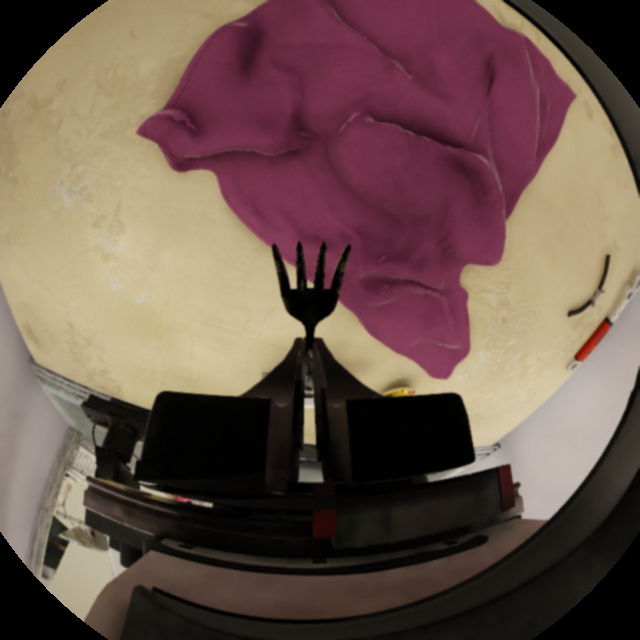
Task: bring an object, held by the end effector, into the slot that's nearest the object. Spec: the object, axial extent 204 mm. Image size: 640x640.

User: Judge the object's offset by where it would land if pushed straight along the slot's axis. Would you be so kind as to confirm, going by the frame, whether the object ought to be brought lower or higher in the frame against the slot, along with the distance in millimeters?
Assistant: Lower, 4.8 mm
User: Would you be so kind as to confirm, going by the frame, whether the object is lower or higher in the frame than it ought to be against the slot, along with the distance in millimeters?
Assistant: Higher, 4.8 mm
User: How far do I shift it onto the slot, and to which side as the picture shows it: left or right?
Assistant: 1.7 mm to the left
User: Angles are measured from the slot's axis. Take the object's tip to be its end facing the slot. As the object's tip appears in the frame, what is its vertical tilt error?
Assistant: Tip tilted down
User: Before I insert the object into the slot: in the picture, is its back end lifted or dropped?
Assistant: Lifted
